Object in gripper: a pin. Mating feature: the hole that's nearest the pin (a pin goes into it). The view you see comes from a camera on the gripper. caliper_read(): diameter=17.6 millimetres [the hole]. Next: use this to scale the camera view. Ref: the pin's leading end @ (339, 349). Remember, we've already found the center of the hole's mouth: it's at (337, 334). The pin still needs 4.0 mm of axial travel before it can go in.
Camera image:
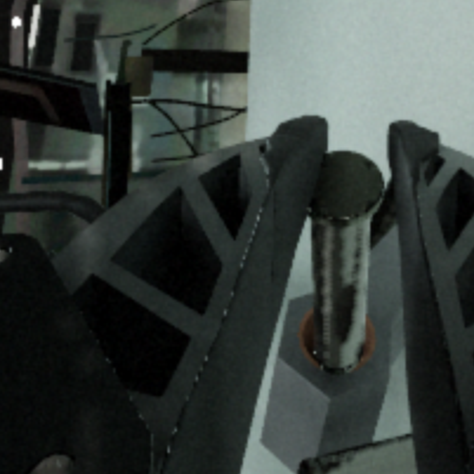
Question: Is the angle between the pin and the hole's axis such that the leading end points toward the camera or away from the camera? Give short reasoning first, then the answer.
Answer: Leading end at (339, 349)
50 mm back along its center line: (340, 211)
If it were straight, that would be at (379, 177)
The difference has a component of 35.5 px toward the camera
At about 3.34 px/mm, that's 35.5 / 3.34 = 10.6 mm
Its tail end leans asin(10.6 / 50) = 12° that way, so its leading end points away from the camera
Final answer: away
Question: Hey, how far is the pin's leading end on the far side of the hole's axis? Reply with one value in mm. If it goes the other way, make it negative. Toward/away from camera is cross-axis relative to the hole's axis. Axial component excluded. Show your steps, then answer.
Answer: Leading end at (339, 349), hole at (337, 334)
Gap along the axis ≈ 4.0 mm
Pushed straight in, it lands at (336, 361)
Its miss has a component of 25.7 px toward the camera
Scale that way ≈ 3.81 px/mm
Offset = 25.7 / 3.81 = 6.7 mm
Final answer: -6.7
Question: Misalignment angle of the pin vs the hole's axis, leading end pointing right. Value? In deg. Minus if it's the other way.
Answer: 7
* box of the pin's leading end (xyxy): [314, 323, 363, 376]
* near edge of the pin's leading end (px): (333, 376)
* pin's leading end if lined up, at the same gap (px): (340, 323)
